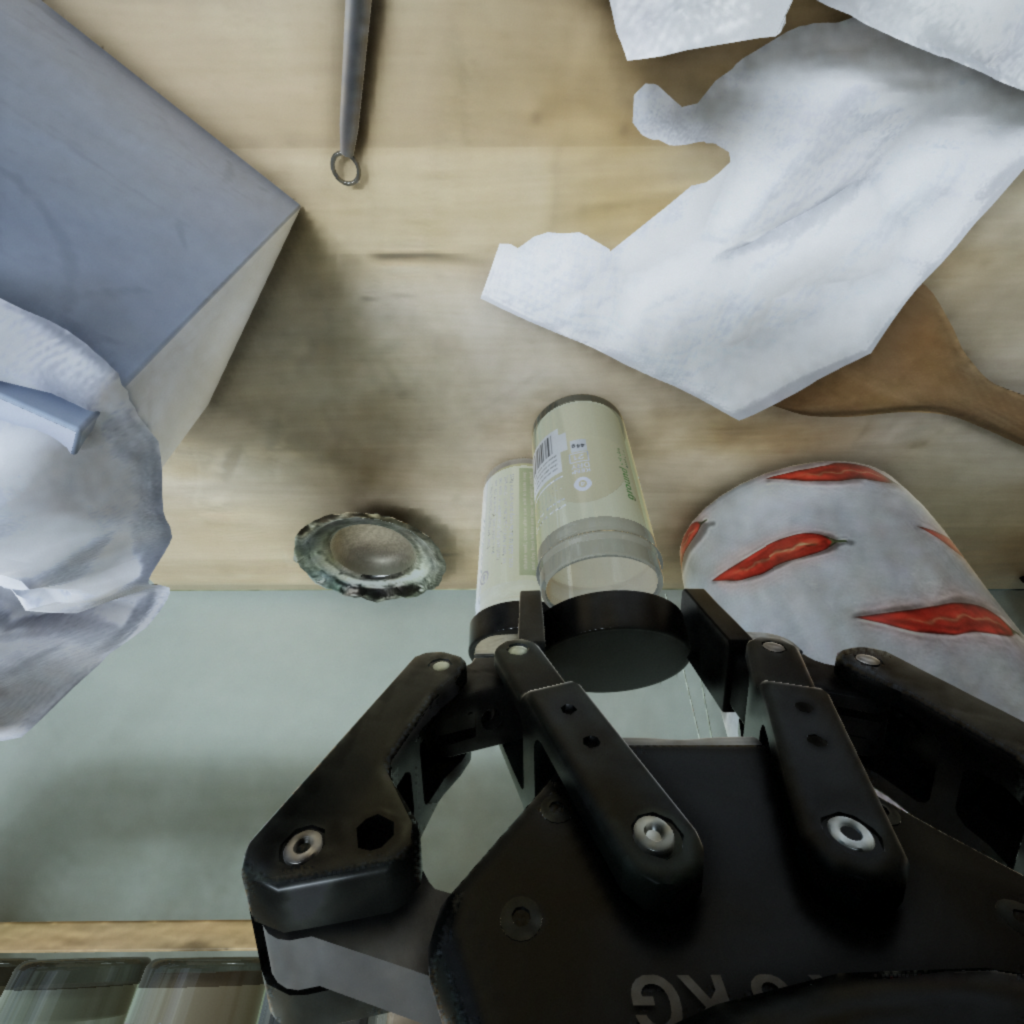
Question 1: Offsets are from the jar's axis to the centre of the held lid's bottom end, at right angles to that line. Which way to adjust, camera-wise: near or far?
Far.

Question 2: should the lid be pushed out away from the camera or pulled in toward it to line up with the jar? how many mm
pushed out away from the camera, 3.8 mm
